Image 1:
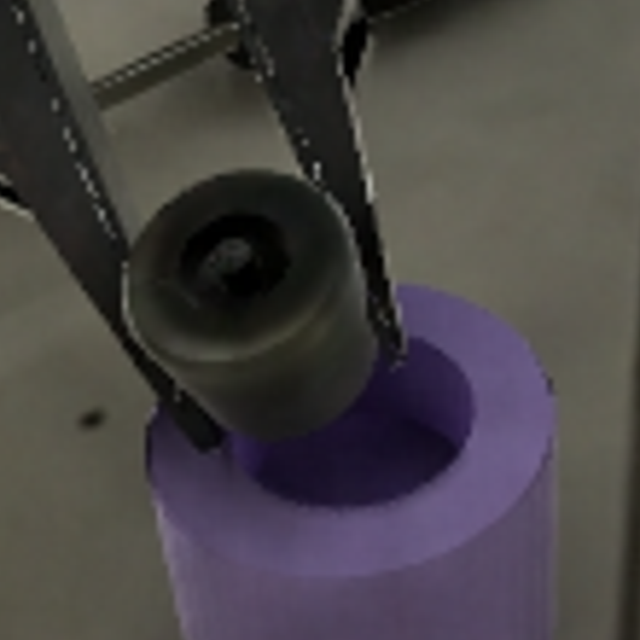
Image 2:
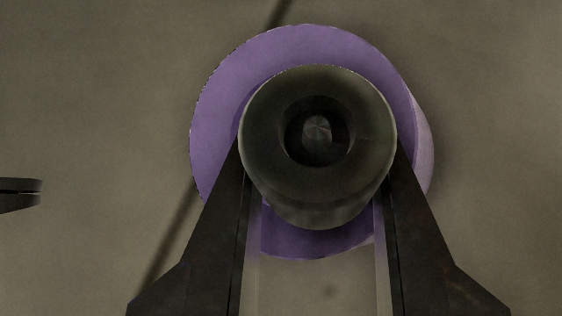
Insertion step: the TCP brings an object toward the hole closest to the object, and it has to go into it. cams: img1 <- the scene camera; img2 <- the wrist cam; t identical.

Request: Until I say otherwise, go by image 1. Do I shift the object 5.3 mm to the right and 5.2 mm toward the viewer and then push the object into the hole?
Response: Not yet. Tilt the object's tail end 10.7 deg to the right and 17.5 deg away from the viewer, pivoting on its leading end. Then make that move, and slide it straight in.
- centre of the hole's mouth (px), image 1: [353, 413]
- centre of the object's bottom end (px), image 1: [290, 360]
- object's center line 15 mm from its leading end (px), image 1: [245, 283]
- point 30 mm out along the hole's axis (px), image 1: [326, 159]
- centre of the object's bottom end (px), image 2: [317, 175]
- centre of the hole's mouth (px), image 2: [296, 140]
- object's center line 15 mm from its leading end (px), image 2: [316, 141]
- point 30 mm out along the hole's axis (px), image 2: [224, 114]
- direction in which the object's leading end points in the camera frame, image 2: [0.06, 0.33, 0.94]
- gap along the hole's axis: 3.1 mm
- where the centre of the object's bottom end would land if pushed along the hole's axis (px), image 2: [322, 176]
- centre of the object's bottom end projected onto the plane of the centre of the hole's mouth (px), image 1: [293, 383]
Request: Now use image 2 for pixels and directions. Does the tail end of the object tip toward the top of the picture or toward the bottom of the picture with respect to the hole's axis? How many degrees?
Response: 18.3 deg up
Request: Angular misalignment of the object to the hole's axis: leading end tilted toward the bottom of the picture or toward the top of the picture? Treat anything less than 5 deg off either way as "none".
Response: down
